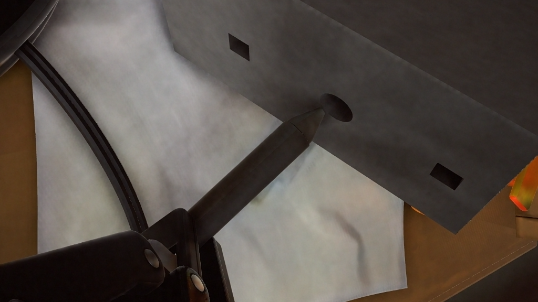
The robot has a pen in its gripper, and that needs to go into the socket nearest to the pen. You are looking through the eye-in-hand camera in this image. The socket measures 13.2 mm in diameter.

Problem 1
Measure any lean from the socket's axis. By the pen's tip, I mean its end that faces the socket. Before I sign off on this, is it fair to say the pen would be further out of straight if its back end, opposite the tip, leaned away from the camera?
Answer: Yes
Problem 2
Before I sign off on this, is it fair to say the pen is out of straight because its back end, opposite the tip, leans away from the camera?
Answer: Yes
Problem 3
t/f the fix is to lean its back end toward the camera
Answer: true
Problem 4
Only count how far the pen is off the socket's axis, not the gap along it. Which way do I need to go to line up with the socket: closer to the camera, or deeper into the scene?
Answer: Closer to the camera.
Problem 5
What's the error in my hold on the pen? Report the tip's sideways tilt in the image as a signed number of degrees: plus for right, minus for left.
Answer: 7°
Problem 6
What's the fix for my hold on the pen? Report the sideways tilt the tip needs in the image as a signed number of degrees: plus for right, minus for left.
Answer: -7°
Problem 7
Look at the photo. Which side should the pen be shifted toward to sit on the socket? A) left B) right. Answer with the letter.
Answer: B
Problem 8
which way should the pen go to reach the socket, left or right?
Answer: right
